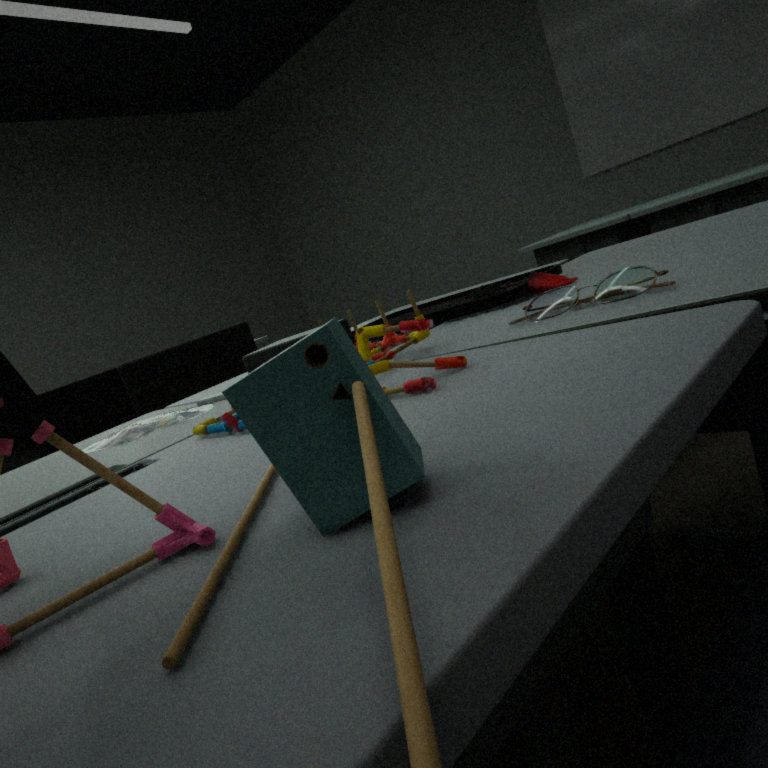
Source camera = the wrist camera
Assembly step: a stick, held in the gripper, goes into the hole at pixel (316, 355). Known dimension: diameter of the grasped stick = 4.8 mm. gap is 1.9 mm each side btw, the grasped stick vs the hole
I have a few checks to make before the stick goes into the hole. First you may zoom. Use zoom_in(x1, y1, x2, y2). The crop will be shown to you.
zoom_in(260, 300, 430, 470)
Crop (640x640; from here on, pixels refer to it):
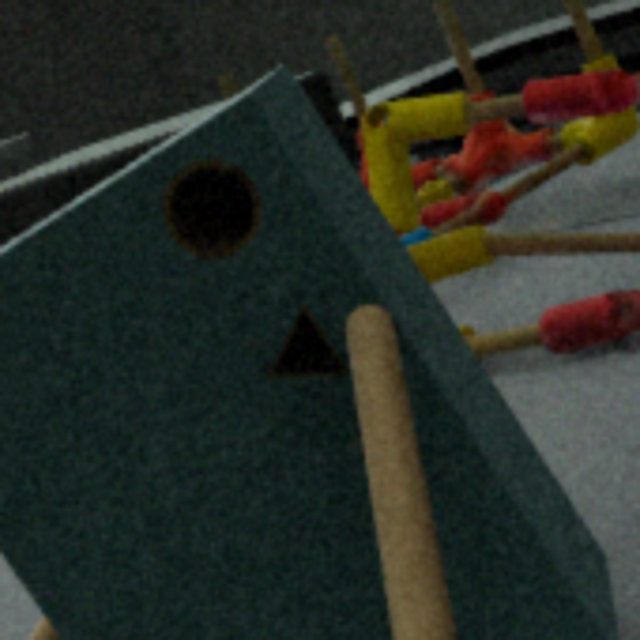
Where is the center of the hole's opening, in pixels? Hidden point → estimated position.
(212,209)
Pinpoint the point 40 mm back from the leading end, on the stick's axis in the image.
(406,534)
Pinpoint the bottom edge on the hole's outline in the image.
(213,251)
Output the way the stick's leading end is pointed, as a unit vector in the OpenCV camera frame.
[-0.12, -0.42, 0.90]
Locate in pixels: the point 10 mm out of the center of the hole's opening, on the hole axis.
(198,223)
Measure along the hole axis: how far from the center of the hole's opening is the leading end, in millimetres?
Hard to tell from nearly end-on: about 8 to 32 mm. A look from the side would help.
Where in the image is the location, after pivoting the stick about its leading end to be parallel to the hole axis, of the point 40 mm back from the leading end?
(339,421)
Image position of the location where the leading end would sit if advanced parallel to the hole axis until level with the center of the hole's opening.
(375,305)
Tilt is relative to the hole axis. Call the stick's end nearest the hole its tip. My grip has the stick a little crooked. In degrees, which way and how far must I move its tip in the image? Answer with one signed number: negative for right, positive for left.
-8°
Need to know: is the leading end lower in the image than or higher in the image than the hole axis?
Lower
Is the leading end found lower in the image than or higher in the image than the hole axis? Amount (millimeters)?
Lower, 9.9 mm
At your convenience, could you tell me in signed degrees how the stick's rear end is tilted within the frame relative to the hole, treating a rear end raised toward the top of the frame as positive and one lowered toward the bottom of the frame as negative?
-14°
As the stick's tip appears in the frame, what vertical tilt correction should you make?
Tip tilted down
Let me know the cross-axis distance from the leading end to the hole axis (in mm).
19.3 mm
